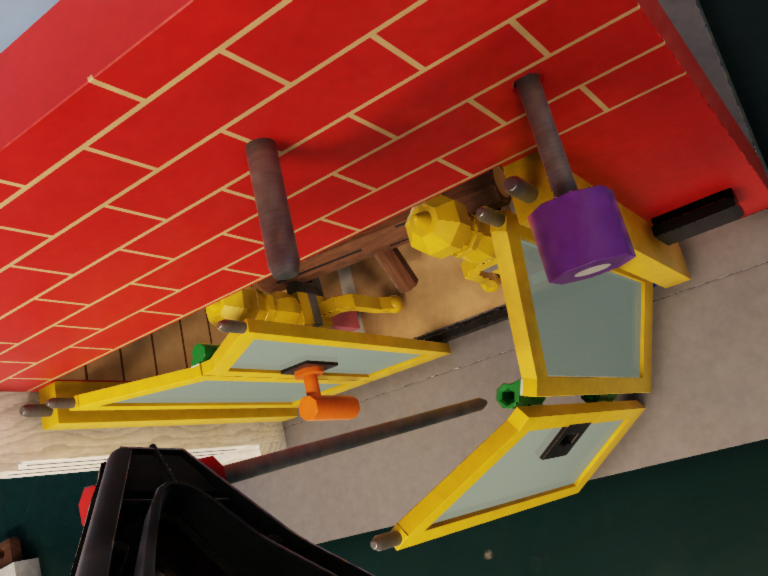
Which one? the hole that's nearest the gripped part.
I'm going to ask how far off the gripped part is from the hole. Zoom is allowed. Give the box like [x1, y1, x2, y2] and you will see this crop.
[420, 300, 580, 460]
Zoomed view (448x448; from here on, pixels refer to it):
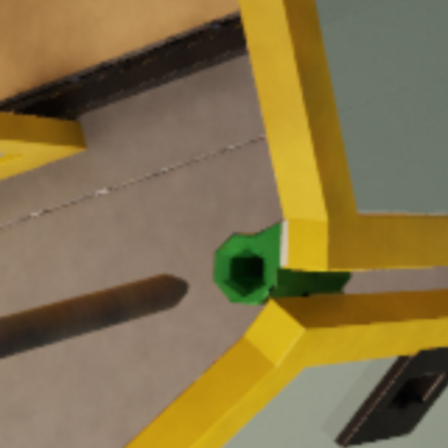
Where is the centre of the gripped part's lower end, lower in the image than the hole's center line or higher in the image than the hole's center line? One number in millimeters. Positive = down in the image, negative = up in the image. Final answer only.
2
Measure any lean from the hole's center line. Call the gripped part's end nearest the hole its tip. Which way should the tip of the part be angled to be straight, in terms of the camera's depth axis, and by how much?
Away from the camera, 3°
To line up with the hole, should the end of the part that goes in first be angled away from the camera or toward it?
away
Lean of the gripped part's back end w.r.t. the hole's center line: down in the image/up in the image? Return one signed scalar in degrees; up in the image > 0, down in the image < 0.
-8
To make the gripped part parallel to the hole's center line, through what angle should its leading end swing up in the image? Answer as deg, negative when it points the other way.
-8
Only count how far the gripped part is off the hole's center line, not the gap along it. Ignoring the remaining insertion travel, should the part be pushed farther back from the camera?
Yes.
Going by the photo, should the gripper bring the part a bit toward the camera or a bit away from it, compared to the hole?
A bit away from the camera, 4 mm.
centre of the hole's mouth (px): (244, 269)
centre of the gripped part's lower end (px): (183, 286)
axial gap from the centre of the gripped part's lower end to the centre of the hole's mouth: 25 mm
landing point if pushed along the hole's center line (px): (277, 285)
